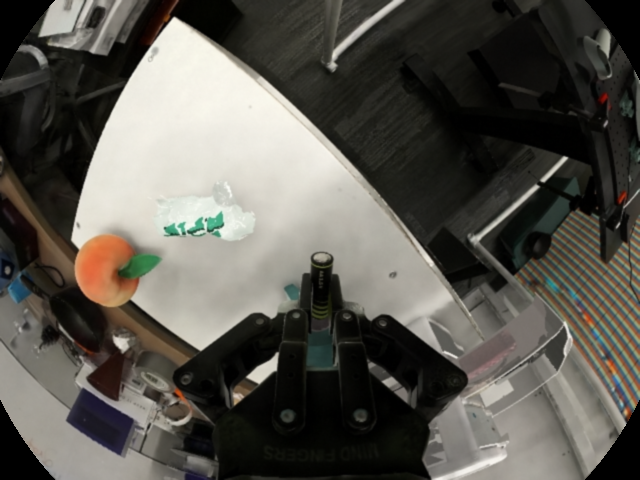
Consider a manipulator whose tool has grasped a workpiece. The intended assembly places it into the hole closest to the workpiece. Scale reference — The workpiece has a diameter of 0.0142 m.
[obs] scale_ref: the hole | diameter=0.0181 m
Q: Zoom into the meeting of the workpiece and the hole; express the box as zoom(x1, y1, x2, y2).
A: zoom(270, 270, 370, 370)
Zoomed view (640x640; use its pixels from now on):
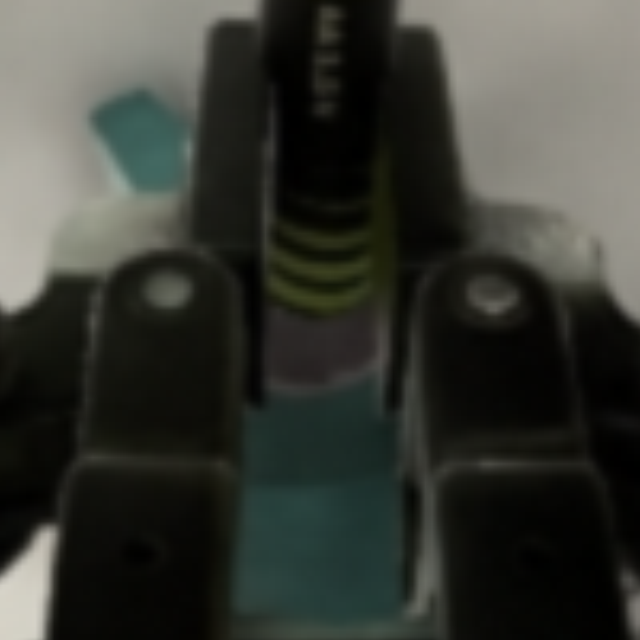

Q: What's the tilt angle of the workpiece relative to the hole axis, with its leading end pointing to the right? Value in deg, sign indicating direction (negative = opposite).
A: -12

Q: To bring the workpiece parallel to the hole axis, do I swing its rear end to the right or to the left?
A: left

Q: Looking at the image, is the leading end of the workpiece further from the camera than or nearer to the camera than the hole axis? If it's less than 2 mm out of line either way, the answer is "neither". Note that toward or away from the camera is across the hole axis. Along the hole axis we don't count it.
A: nearer

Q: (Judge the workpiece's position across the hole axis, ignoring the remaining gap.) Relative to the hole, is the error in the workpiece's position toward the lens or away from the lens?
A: Toward the lens

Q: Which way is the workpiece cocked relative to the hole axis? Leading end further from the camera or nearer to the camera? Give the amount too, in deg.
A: 5° further

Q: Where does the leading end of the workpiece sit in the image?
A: x=311, y=283

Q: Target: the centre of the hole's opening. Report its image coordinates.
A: x=317, y=329

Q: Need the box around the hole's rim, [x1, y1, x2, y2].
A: [243, 276, 391, 385]

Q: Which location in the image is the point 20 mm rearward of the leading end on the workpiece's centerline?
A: x=319, y=156

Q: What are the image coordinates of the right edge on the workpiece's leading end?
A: x=369, y=276

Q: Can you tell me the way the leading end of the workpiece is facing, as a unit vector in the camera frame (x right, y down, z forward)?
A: [-0.04, 0.86, 0.50]

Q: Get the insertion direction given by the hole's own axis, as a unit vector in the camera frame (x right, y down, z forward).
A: [0.18, 0.87, 0.45]

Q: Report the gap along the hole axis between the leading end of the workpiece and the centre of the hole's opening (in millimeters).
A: 10.7

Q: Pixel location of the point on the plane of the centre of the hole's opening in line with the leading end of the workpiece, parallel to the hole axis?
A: x=328, y=345
